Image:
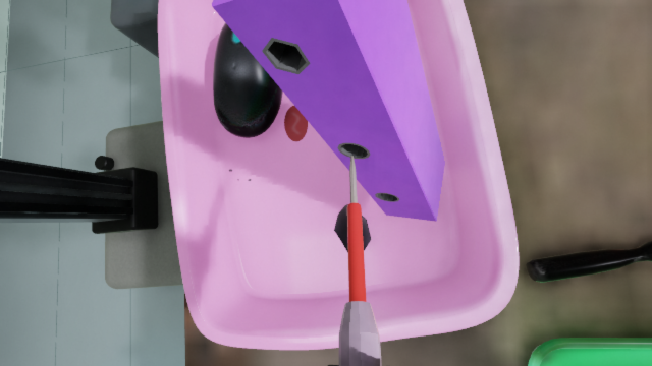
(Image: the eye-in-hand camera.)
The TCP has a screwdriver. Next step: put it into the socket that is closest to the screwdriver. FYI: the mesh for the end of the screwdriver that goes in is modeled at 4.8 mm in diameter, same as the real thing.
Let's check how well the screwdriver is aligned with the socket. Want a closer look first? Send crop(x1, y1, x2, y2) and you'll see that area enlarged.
crop(300, 130, 410, 240)
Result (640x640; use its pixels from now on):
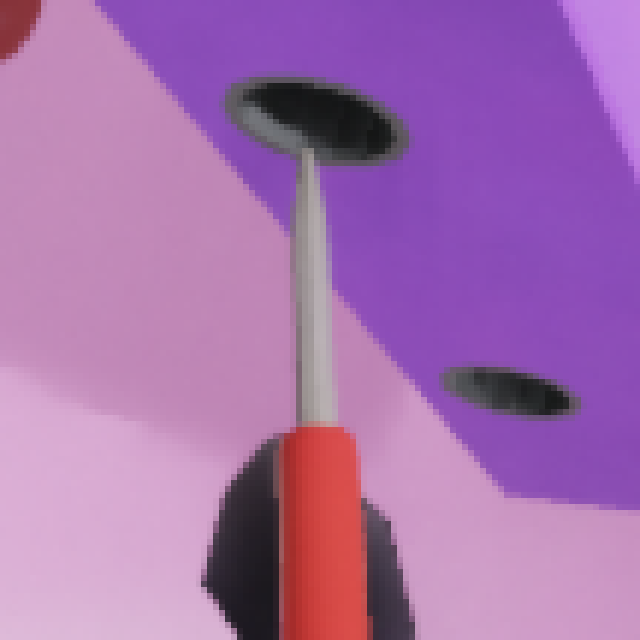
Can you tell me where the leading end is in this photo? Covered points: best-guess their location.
(306, 153)
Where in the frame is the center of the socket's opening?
(315, 123)
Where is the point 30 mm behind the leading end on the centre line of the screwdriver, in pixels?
(322, 566)
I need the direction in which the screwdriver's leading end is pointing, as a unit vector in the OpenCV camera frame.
[0.02, -0.82, 0.57]
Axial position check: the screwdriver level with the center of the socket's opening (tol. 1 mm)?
Yes
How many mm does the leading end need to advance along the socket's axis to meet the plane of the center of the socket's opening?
1 mm
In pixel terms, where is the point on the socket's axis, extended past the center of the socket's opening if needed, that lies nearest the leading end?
(313, 133)
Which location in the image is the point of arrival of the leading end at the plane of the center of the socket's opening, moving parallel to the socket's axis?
(308, 143)
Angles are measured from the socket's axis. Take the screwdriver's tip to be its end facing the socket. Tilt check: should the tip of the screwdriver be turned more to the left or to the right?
right
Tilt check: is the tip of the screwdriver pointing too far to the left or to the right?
left
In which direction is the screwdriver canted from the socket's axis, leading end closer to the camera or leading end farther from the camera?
Farther
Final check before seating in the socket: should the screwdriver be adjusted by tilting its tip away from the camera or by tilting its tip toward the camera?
It should be adjusted by tilting its tip 16° toward the camera.
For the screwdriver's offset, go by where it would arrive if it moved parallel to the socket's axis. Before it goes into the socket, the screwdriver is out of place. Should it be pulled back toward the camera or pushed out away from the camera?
Pulled back
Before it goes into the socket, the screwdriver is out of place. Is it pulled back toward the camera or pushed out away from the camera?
Pushed out
